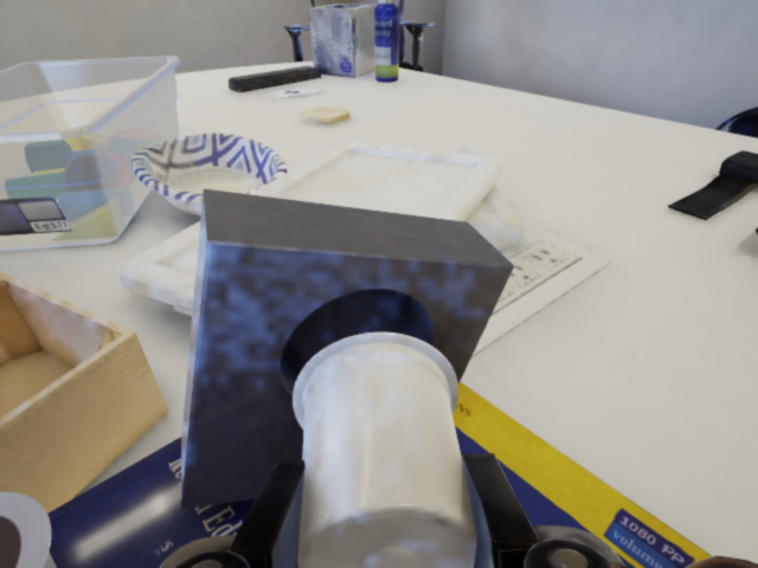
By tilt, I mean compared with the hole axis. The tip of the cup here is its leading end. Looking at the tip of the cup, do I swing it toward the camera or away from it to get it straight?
Toward

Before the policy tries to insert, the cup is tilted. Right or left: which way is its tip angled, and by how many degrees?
Right, 13 degrees

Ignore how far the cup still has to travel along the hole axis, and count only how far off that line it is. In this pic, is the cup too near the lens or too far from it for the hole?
Too far

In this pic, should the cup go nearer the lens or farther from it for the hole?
Nearer
